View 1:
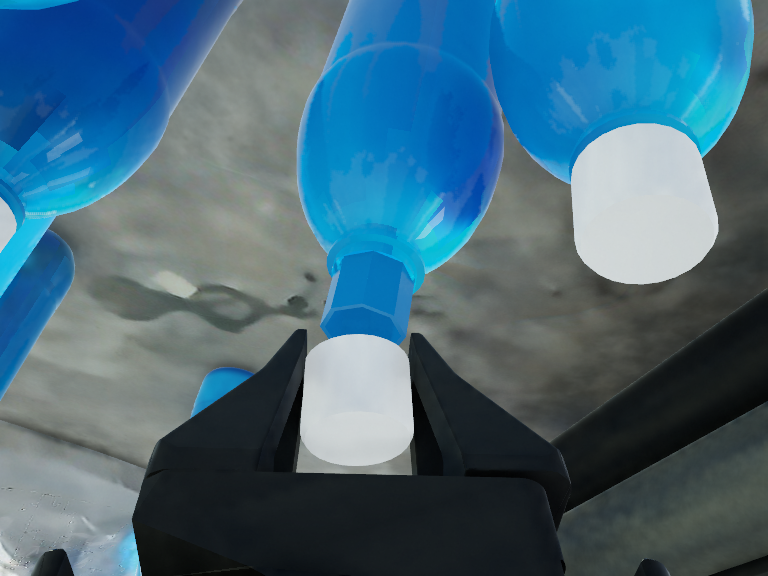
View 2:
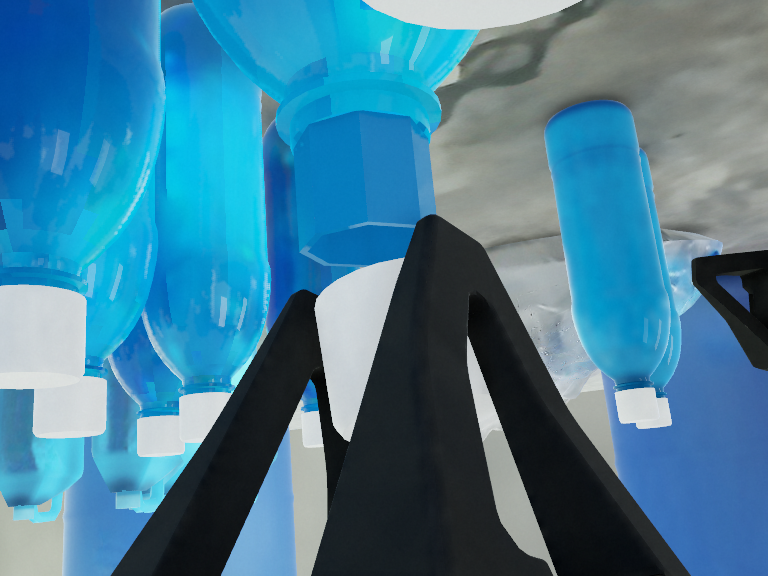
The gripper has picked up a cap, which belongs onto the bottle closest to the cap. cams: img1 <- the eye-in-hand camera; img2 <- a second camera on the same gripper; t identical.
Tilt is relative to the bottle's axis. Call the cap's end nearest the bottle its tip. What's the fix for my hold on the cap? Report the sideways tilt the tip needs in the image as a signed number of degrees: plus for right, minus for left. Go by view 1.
10°

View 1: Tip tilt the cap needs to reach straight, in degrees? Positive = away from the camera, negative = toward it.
-3°

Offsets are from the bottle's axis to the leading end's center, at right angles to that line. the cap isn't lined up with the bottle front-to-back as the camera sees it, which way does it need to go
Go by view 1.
forward, toward the camera

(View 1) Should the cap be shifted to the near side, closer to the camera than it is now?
Yes

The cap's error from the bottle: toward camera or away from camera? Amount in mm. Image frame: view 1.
Away from camera, 6.5 mm.
